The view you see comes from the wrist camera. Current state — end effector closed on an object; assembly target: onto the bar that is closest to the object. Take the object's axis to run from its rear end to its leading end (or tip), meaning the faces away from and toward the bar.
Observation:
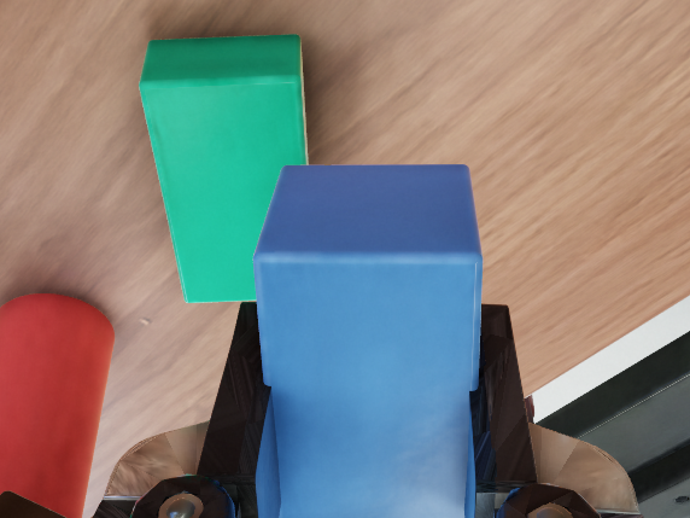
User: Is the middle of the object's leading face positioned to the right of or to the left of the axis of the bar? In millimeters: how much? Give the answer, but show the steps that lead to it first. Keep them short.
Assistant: Leading end at (377, 323), bar at (235, 204)
Gap along the axis ≈ 31.9 mm
Pushed straight on, it lands at (366, 192)
Its miss has a component of 131.3 px to the right
Scale that way ≈ 5.11 px/mm
Offset = 131.3 / 5.11 = 25.7 mm
Answer: Right, 25.7 mm

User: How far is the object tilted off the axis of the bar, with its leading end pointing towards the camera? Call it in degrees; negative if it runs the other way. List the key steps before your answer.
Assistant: If it were straight, the object would be seen about 52° from end-on
It's seen about 35° from end-on
Its rear end leans 52 - 35 = 17° nearer to the camera, so its leading end points further from the camera
Answer: -17

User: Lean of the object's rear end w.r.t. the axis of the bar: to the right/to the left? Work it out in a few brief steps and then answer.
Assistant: Leading end at (377, 323)
20 mm back along its center line: (373, 401)
If it were straight, that would be at (386, 429)
The difference has a component of 14.7 px to the left
At about 6.64 px/mm, that's 14.7 / 6.64 = 2.2 mm
Its rear end leans asin(2.2 / 20) = 6° that way, so its leading end points to the right
Answer: Left

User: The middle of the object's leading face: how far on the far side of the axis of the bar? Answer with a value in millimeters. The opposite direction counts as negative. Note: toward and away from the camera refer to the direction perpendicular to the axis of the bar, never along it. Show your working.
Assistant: Leading end at (377, 323), bar at (235, 204)
Gap along the axis ≈ 31.9 mm
Pushed straight on, it lands at (366, 192)
Its miss has a component of 11.7 px nearer to the camera
Scale that way ≈ 3.66 px/mm
Offset = 11.7 / 3.66 = 3.2 mm
Answer: -3.2

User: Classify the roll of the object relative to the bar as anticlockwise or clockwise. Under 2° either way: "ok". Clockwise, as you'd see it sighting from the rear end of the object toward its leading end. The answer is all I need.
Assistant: ok

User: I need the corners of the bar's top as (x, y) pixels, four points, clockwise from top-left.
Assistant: (134, 83), (301, 76), (315, 300), (183, 306)

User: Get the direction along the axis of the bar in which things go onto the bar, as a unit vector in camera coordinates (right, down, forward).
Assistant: [-0.03, -0.68, 0.74]

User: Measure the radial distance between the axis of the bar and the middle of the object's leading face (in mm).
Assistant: 25.9 mm
